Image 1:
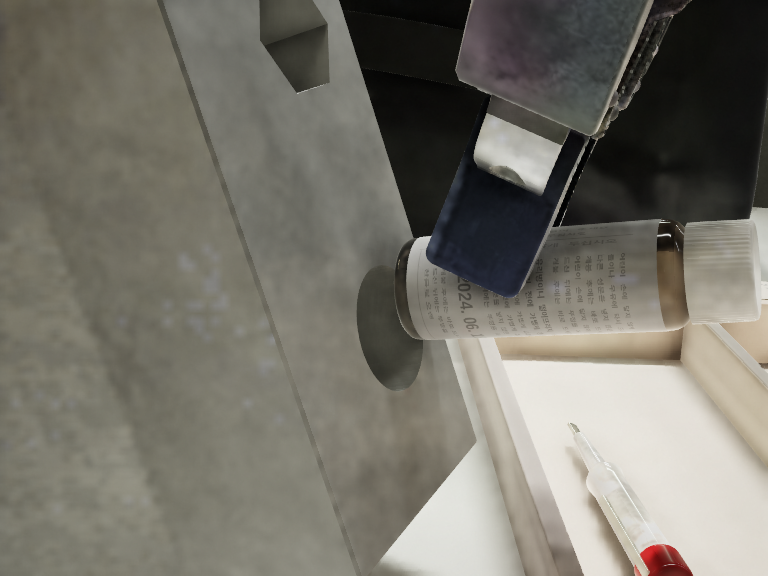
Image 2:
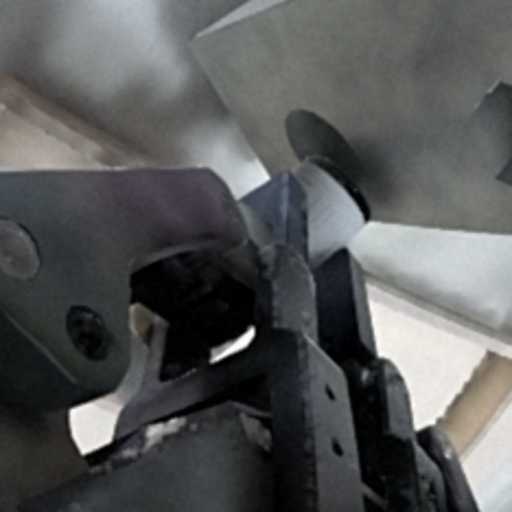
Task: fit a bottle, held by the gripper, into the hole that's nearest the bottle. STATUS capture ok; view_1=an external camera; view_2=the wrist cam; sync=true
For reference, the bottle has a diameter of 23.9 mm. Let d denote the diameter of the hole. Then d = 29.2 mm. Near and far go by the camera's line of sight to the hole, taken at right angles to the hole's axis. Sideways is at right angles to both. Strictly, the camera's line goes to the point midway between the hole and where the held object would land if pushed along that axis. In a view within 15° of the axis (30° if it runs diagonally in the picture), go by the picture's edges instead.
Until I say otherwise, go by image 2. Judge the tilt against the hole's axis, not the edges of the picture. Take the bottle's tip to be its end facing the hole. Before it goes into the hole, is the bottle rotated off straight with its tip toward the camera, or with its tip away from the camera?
It's rotated with its tip toward the camera.
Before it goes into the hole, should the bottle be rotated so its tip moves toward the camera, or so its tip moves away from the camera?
It should be rotated so its tip moves away from the camera.
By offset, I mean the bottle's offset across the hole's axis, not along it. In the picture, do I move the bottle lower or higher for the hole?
Move it higher in the picture.
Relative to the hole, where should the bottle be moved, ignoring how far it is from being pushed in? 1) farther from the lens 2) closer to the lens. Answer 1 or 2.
1
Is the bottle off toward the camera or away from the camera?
toward the camera
